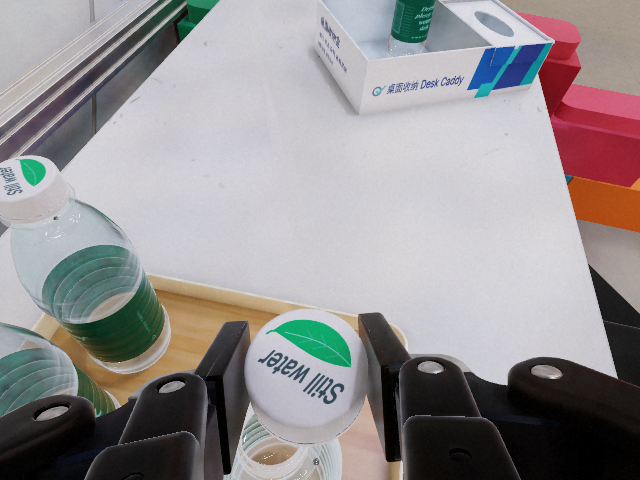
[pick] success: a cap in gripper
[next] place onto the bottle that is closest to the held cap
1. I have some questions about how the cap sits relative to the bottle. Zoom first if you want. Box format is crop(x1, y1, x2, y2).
crop(160, 240, 400, 480)
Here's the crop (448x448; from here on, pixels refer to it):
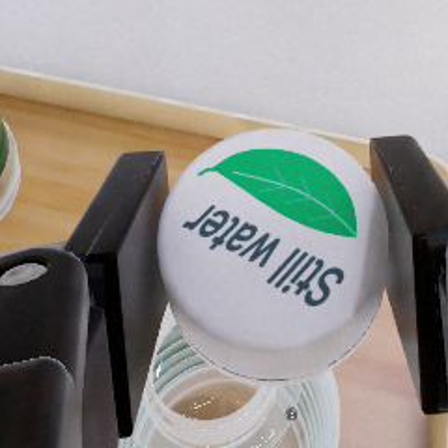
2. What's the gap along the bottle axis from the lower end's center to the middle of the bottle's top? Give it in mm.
Hard to tell from nearly end-on: about 17 to 32 mm. A look from the side would settle it.
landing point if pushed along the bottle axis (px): (270,314)
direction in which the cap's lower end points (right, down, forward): [0.01, 0.65, 0.76]
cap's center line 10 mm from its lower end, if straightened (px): (279,244)
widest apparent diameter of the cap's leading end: 219 px
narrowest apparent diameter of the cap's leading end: 213 px
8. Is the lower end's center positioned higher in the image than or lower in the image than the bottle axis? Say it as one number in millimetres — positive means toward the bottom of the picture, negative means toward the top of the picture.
-5.8
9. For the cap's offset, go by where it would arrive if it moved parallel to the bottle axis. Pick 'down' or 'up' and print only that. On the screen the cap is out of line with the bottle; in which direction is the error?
up
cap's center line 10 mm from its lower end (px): (273,241)
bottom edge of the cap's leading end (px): (273,386)
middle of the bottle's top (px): (208,348)
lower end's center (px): (276,268)
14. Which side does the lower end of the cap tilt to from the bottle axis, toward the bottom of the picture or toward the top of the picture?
down
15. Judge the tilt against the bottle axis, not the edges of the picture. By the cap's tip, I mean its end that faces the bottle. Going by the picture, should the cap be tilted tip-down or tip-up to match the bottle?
tip-up
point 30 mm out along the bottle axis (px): (202,296)
